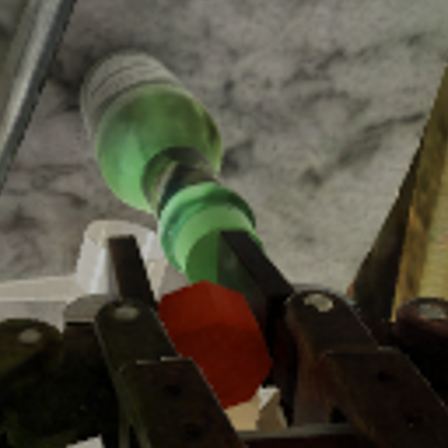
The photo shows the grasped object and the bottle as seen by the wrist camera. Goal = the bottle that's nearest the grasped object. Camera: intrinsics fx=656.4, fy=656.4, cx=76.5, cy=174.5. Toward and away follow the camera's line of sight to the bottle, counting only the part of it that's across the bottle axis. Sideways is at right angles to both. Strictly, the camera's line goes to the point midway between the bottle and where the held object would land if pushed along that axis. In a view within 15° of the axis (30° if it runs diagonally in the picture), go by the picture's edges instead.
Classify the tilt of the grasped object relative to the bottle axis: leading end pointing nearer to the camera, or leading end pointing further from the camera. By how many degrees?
0 deg
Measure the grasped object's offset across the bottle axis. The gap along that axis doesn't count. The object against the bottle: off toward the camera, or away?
toward the camera
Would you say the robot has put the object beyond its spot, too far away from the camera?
No
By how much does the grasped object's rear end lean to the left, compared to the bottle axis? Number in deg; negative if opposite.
2
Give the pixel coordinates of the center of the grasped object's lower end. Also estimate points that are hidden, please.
(200, 329)
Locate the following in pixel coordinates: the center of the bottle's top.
(225, 262)
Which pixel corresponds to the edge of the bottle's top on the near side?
(209, 230)
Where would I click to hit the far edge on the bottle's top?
(241, 293)
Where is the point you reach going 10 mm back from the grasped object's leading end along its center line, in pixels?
(211, 359)
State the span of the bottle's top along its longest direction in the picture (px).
82
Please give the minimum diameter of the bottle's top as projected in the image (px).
70
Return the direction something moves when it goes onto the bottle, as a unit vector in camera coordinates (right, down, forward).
[-0.08, -0.37, 0.93]
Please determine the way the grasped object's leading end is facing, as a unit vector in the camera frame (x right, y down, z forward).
[-0.05, -0.39, 0.92]
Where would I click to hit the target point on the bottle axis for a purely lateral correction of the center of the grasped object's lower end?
(268, 335)
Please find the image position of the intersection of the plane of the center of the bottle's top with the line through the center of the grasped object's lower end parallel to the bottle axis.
(168, 256)
